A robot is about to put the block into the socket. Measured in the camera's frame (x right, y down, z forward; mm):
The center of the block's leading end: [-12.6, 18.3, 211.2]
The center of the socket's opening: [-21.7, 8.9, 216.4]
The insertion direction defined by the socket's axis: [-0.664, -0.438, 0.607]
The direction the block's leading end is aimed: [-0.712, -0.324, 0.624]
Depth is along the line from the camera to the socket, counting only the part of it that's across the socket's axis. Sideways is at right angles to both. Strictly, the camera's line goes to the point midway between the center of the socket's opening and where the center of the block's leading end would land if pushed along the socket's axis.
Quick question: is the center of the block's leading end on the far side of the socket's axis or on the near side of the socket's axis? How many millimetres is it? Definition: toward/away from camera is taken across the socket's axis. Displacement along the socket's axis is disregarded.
Far side, 3.9 mm
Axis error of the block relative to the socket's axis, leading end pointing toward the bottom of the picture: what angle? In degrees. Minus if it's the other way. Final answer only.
7
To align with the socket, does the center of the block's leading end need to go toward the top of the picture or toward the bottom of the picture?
Up
